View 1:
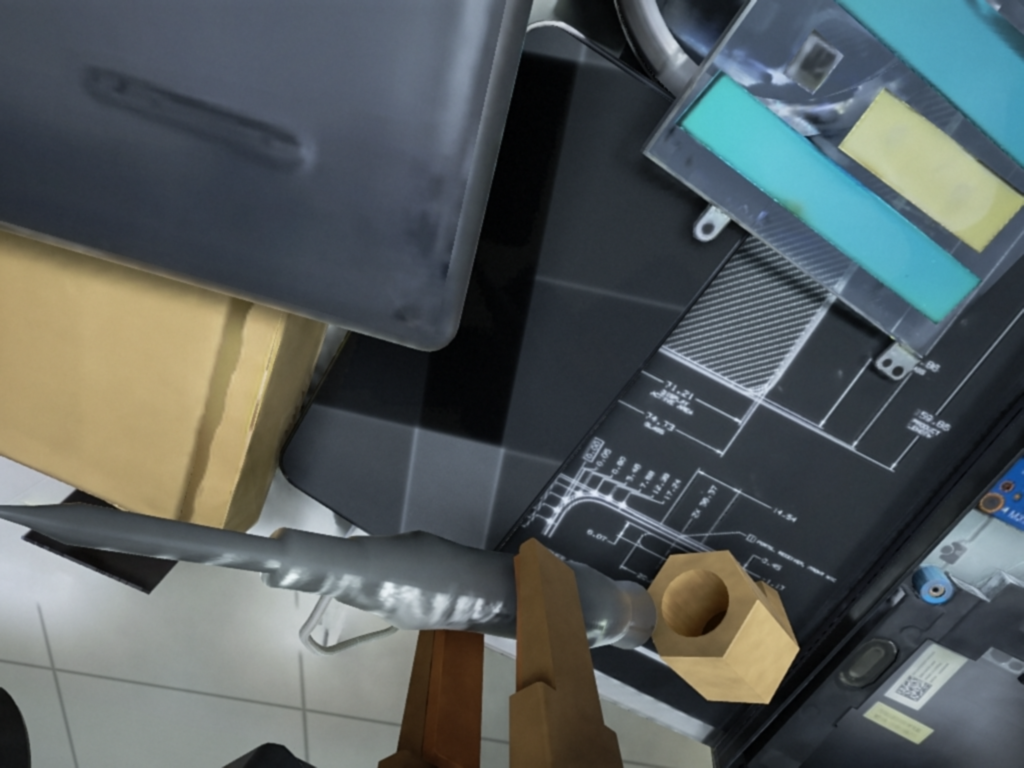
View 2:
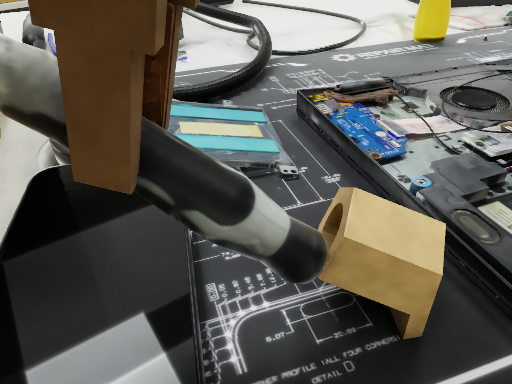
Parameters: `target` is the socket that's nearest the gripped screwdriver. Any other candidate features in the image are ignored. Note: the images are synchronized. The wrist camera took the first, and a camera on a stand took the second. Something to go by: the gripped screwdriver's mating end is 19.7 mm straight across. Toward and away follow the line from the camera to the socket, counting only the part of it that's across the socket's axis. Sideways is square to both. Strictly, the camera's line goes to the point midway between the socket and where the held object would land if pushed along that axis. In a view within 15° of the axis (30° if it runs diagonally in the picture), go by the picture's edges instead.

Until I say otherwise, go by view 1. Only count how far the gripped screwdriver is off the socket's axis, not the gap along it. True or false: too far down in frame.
True
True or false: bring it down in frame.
False
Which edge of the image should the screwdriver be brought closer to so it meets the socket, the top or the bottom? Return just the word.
top
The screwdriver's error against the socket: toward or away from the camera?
Away
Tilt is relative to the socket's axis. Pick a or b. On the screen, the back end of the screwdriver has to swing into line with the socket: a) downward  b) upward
b
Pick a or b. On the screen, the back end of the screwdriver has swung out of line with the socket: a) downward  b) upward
a
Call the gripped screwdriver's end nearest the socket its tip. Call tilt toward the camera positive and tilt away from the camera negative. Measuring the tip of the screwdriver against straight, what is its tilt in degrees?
-15°
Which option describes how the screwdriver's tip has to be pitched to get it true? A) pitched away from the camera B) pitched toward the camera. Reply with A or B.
B
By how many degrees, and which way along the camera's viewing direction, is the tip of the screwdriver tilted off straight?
15° away from the camera
